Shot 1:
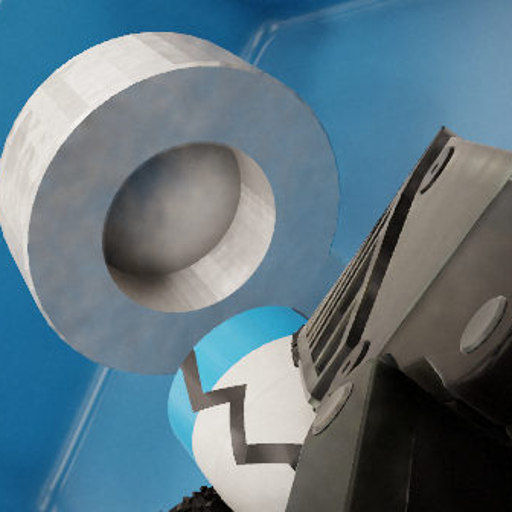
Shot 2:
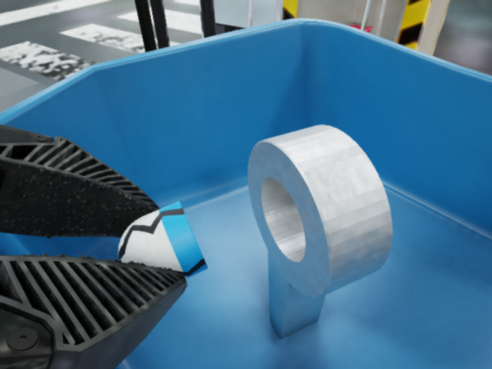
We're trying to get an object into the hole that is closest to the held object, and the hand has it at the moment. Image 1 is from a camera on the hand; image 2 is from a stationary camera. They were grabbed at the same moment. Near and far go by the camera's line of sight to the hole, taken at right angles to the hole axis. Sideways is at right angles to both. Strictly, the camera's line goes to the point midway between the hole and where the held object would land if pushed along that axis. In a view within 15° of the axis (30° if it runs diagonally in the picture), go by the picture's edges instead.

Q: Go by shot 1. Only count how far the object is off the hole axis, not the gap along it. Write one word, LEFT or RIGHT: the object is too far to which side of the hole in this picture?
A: LEFT
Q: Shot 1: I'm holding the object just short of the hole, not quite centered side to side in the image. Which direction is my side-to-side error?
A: Leftward.
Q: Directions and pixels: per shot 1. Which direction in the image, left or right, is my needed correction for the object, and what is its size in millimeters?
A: Right, 9 mm
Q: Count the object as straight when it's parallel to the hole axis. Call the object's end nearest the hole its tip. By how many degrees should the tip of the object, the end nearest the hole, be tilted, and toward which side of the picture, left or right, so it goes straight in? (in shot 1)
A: 2° to the right
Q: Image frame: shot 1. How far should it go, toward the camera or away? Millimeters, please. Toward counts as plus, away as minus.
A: +8 mm
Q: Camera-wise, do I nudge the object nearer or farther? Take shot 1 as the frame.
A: nearer
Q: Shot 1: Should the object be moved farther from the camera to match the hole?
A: No
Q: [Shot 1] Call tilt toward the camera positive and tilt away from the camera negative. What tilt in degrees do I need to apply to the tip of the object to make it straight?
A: -9°
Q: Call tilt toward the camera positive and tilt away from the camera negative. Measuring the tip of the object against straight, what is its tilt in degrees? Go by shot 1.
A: +9°
